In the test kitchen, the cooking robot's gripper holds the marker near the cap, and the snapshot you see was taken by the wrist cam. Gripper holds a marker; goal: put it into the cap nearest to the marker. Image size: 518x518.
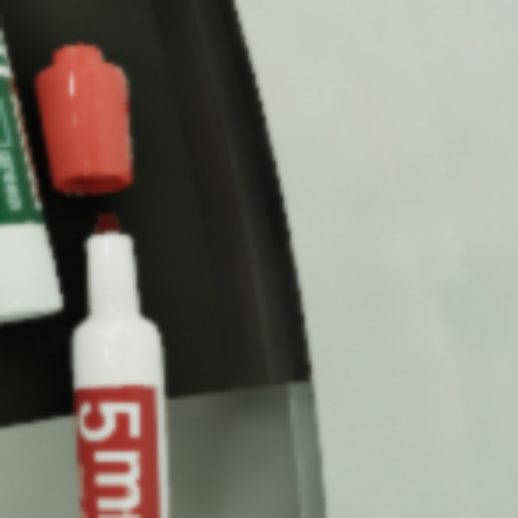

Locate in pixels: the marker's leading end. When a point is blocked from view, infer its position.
(106, 214)
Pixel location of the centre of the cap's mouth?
(92, 184)
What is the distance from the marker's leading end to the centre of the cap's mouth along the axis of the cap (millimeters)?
6.8 mm
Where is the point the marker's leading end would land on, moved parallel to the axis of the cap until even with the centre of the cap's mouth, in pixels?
(103, 181)
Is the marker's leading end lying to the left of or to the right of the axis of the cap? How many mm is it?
Right, 2.2 mm
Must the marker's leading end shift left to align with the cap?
Yes
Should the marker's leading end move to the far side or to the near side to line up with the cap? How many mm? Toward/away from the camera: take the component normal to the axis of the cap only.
Unclear from this view: probably between 8.0 mm to the near side and 4.0 mm to the far side. I'd look again from closer, or from another side.
